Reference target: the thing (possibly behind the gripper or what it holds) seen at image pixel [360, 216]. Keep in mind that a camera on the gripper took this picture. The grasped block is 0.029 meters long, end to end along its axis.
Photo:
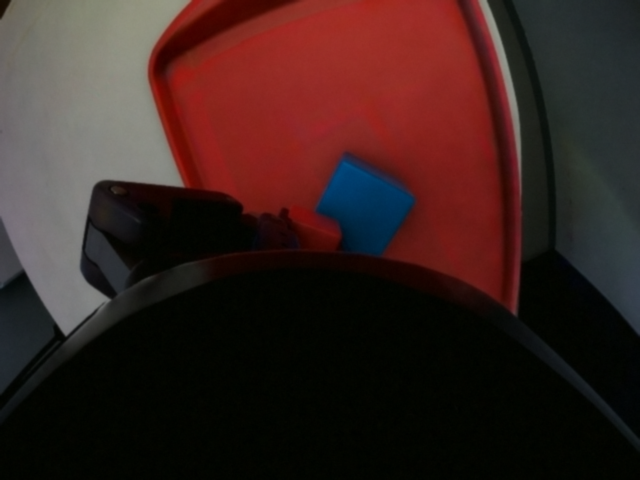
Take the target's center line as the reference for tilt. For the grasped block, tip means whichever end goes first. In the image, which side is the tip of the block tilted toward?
Left
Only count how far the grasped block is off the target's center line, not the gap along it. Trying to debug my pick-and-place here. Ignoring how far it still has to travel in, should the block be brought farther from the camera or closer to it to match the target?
Closer
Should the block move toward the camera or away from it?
toward
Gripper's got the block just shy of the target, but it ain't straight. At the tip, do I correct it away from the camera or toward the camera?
Toward
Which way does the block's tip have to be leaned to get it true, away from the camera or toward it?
Toward
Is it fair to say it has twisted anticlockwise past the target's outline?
Yes
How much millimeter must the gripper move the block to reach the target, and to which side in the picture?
29.1 mm to the right
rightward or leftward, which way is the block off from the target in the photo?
leftward
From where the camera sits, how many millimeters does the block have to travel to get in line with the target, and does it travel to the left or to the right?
29.1 mm, to the right
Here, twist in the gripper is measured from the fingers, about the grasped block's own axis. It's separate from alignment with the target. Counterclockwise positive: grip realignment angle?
-8°
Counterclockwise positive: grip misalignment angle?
+8°
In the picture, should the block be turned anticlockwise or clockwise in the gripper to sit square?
clockwise
